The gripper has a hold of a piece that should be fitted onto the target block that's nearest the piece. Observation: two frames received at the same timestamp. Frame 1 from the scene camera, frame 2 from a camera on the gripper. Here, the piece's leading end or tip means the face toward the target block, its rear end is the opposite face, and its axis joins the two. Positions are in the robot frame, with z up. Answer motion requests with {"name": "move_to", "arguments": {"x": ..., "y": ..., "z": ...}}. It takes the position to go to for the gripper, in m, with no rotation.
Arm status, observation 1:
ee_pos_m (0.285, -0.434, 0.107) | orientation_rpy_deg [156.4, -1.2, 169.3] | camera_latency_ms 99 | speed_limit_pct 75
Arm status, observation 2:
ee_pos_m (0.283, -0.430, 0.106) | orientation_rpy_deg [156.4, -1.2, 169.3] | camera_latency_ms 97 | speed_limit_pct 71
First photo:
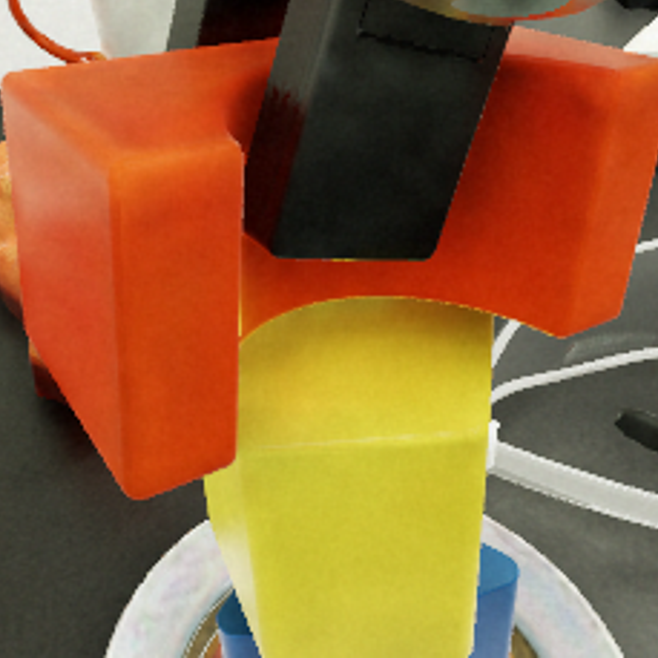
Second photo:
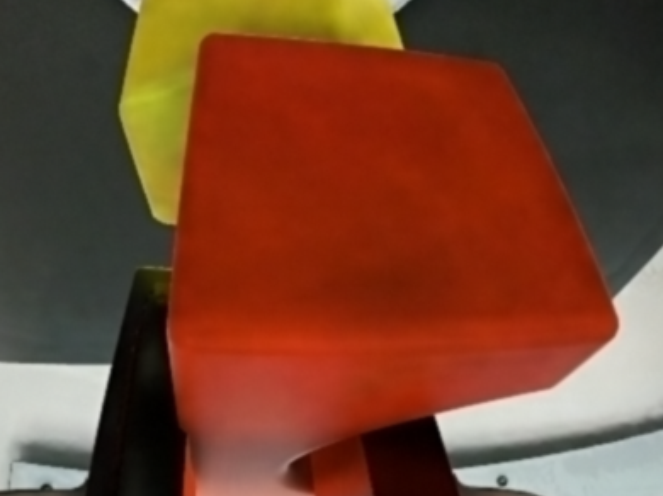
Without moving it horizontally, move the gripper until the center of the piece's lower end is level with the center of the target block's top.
{"name": "move_to", "arguments": {"x": 0.283, "y": -0.430, "z": 0.099}}
